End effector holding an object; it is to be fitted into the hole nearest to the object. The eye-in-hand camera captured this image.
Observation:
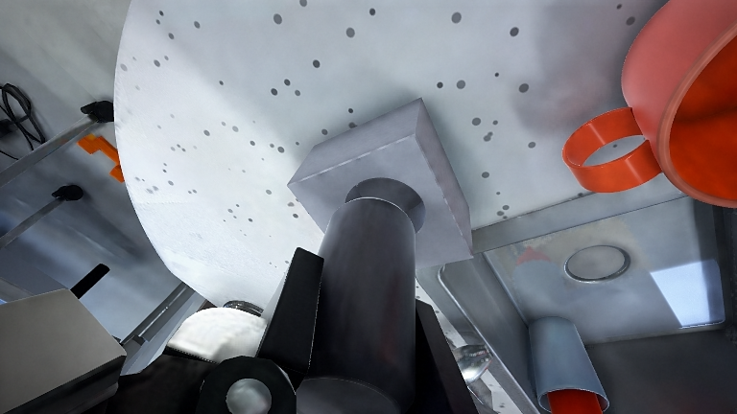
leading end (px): (372, 226)
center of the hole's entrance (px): (384, 212)
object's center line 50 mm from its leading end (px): (344, 383)
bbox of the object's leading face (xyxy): [335, 195, 410, 254]
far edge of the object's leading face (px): (366, 253)
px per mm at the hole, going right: 2.7
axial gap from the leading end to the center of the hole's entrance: 14 mm
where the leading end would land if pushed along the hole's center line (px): (379, 200)

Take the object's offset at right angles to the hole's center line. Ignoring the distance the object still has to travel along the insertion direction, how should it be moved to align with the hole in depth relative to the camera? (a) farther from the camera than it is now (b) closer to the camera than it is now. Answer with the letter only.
a

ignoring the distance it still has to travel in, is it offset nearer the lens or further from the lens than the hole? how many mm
nearer the lens, 5 mm

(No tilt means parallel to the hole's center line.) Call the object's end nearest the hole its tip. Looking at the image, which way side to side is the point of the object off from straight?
Left

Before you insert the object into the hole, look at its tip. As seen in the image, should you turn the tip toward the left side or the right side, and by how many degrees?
The right side, 3.3 degrees

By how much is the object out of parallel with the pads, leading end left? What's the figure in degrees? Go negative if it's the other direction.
-1.6

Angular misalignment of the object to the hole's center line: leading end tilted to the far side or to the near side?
far side
